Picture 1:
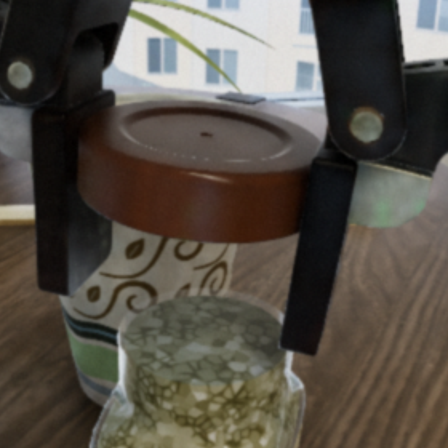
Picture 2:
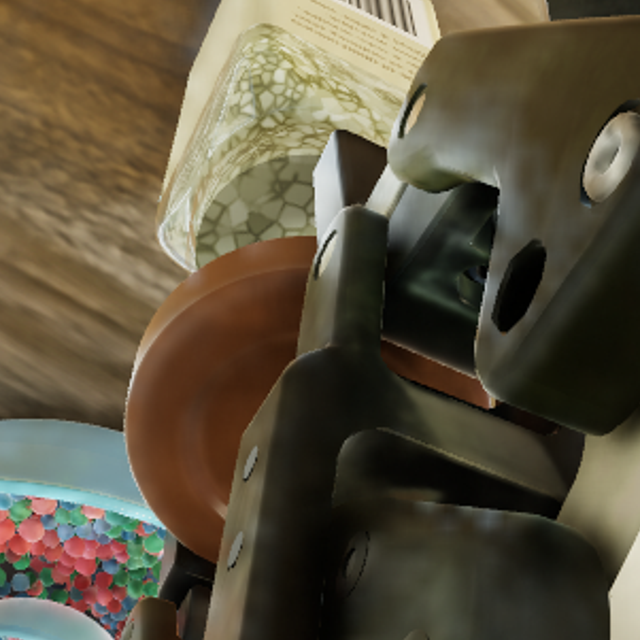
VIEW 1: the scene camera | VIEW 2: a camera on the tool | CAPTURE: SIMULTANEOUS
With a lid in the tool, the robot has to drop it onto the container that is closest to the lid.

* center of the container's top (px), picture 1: (207, 330)

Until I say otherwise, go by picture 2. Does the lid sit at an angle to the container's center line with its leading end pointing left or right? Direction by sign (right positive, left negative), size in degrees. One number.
-1
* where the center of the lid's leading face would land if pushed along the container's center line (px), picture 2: (306, 277)
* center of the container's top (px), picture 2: (308, 264)
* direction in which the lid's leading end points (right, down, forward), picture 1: [-0.09, 0.81, 0.58]
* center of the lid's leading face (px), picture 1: (199, 190)
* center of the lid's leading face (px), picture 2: (307, 396)

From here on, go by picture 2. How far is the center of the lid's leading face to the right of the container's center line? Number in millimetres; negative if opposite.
0
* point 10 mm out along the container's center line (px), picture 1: (208, 289)

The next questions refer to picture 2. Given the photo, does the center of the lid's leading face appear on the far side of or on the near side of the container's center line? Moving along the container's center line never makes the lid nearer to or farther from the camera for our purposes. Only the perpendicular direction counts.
far side

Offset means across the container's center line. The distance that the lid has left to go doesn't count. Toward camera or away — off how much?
2 mm away from the camera.

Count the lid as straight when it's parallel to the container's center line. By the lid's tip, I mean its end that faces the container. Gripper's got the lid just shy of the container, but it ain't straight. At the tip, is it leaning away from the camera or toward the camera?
Away
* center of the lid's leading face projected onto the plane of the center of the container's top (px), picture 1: (196, 330)
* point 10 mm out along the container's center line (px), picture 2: (308, 298)

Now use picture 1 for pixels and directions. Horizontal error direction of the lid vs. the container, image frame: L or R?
L

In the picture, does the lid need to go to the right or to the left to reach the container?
It needs to go to the right.
